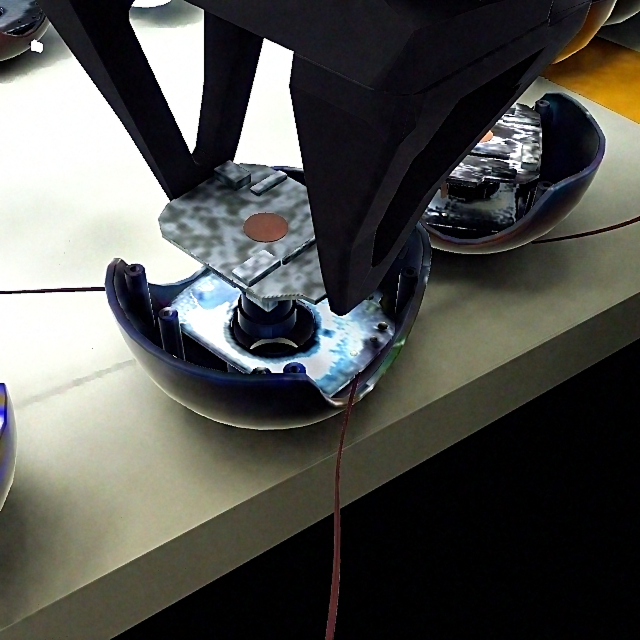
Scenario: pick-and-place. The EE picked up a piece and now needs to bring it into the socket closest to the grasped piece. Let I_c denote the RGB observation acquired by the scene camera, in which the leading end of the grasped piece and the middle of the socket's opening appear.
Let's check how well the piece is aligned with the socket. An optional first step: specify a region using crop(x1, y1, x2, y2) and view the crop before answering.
crop(160, 130, 420, 390)
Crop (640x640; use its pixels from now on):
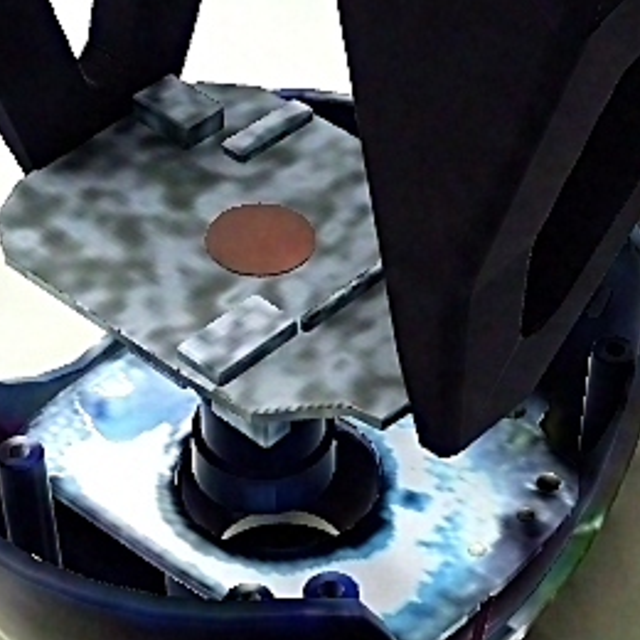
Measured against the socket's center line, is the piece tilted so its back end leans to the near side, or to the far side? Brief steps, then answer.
If it were straight, the piece would be seen about 47° from end-on
It's seen about 43° from end-on
Its back end leans 47 - 43 = 4° to the near side, so its lower end points to the far side
So: Near side
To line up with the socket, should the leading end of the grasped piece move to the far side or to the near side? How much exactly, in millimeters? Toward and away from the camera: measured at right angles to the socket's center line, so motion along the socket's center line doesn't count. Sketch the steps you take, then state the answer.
Lower end at (264, 465), socket at (278, 473)
Gap along the axis ≈ 3.2 mm
Pushed straight in, it lands at (264, 485)
Its miss has a component of 11.8 px to the near side
Scale that way ≈ 5.99 px/mm
Offset = 11.8 / 5.99 = 2.0 mm
So: 2.0 mm to the far side
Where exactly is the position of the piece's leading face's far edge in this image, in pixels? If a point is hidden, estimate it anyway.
(262, 414)
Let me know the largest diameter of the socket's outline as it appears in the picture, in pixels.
206
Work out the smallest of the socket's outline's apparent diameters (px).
141
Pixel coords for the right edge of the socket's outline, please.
(382, 469)
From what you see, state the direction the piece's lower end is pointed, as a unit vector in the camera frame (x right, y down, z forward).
[-0.04, 0.68, 0.74]
